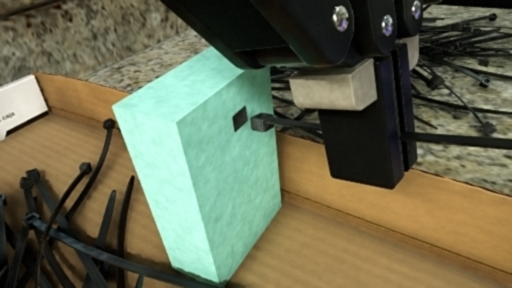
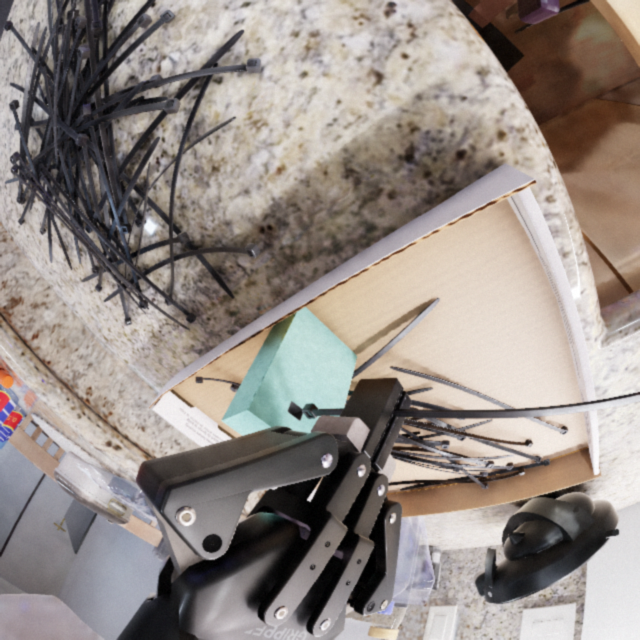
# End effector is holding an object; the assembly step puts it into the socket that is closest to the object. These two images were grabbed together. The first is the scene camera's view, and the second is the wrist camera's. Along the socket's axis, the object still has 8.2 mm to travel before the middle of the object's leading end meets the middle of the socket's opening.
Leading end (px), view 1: (255, 120)
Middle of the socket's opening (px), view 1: (240, 118)
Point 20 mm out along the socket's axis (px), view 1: (284, 129)
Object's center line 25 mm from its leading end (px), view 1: (308, 128)
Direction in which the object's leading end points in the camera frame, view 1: [-0.73, -0.14, 0.67]
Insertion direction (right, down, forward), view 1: [-0.85, -0.23, 0.47]
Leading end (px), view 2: (306, 411)
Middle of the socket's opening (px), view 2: (295, 411)
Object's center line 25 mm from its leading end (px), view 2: (340, 411)
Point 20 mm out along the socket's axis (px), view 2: (319, 402)
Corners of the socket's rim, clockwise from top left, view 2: (291, 401), (303, 410), (299, 420), (287, 411)
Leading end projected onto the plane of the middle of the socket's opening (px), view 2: (296, 414)
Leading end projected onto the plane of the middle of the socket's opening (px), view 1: (237, 116)

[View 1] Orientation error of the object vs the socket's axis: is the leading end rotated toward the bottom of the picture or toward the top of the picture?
Down

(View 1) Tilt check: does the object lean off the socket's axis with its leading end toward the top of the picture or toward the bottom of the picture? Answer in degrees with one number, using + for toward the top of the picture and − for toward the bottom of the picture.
-4

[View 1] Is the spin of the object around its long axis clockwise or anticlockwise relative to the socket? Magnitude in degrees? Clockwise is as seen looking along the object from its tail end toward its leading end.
Clockwise, 9°

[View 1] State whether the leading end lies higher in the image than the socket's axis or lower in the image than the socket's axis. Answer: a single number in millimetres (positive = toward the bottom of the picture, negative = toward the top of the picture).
-1

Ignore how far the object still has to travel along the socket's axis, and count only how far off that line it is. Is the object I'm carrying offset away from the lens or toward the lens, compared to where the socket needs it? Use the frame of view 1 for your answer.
It's offset toward the lens.

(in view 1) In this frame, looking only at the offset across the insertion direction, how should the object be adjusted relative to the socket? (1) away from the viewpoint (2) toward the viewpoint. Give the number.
1

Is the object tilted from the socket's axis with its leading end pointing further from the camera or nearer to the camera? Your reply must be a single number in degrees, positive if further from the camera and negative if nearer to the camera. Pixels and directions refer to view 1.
14

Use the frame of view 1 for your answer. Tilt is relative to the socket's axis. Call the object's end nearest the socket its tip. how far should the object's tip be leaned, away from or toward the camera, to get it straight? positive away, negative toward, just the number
-14°
